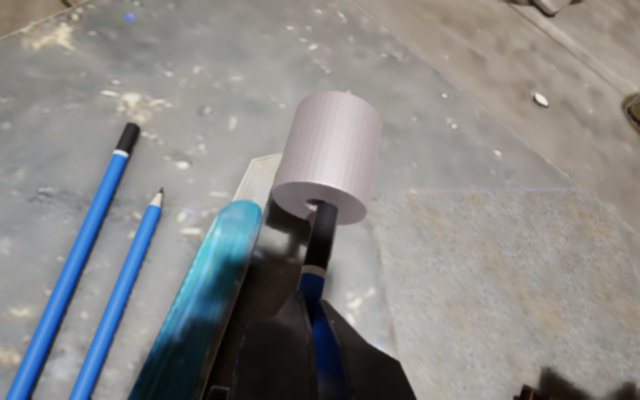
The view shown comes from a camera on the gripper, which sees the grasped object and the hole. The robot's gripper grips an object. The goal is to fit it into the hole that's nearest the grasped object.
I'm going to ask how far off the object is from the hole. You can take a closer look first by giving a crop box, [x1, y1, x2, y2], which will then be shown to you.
[280, 170, 420, 310]
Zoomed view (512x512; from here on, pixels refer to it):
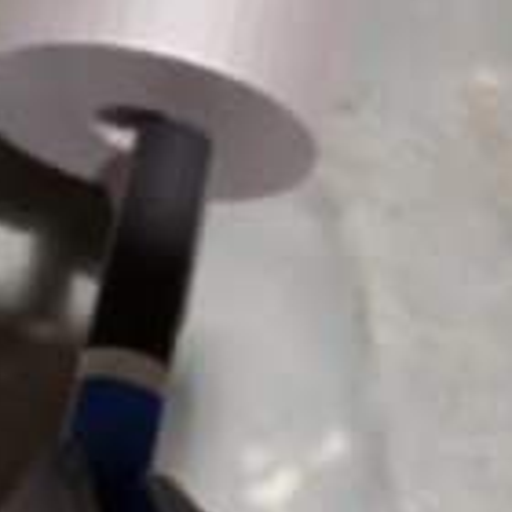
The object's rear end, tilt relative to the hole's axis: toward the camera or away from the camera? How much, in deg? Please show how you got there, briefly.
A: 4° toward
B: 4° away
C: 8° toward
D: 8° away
If it were straight, the object would be seen about 66° from end-on
It's seen about 58° from end-on
Its rear end leans 66 - 58 = 8° toward the camera, so its leading end points away from the camera
Final answer: C
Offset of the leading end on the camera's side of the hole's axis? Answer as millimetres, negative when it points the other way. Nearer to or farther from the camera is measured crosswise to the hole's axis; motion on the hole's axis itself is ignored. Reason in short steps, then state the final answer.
Leading end at x=177, y=129, hole at x=142, y=131
Gap along the axis ≈ 2.6 mm
Pushed straight in, it lands at x=182, y=104
Its miss has a component of 35.1 px toward the camera
Scale that way ≈ 4.23 px/mm
Offset = 35.1 / 4.23 = 8.3 mm
Final answer: 8.3
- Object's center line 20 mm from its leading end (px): x=134, y=327
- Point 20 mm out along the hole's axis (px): x=97, y=323
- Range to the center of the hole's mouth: 12.2 cm
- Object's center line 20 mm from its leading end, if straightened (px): x=131, y=337
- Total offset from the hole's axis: 8.9 mm
